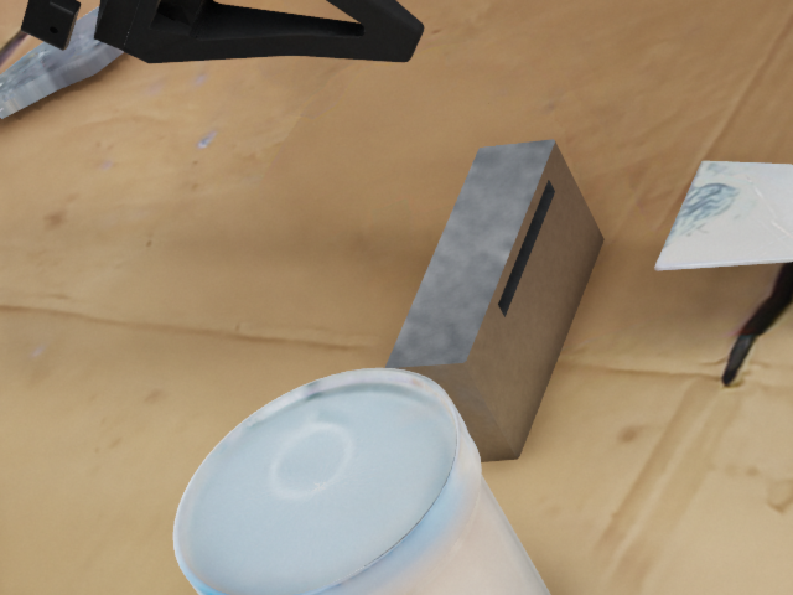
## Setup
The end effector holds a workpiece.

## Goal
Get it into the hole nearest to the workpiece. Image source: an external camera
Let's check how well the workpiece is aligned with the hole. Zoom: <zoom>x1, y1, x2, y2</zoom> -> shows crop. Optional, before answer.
<zoom>373, 20, 793, 440</zoom>
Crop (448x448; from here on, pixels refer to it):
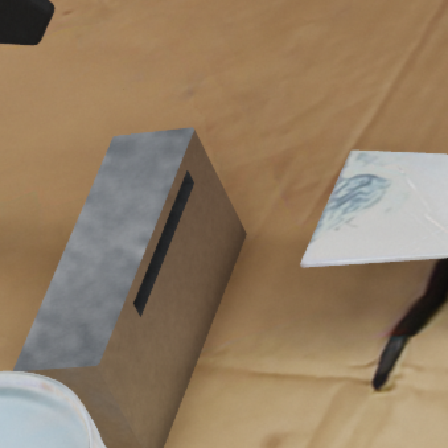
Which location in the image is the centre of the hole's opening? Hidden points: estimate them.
(164, 242)
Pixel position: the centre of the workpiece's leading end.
(325, 207)
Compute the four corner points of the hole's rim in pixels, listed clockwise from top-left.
(187, 169), (194, 183), (140, 317), (133, 303)
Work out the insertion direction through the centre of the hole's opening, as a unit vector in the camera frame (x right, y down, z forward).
[-0.86, 0.07, 0.50]
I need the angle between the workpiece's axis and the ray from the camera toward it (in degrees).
69.7 degrees
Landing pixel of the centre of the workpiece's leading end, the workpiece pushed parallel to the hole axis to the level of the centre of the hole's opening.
(155, 223)
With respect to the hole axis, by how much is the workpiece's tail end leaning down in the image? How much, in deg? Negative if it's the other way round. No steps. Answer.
5.1
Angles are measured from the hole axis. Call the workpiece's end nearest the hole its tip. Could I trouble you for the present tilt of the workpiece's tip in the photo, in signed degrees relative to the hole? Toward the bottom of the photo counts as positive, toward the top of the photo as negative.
-5.1°
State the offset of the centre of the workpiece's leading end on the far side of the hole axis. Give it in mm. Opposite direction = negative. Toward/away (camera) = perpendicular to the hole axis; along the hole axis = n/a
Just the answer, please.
-4
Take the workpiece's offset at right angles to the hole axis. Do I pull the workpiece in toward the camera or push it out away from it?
Push it out away from the camera, 4 mm.
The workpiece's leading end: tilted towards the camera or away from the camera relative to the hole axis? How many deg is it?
towards, 4.0 degrees
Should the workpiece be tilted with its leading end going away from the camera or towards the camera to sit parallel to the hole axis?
away
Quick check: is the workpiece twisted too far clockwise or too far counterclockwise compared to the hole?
clockwise
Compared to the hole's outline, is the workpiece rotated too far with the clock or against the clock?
with
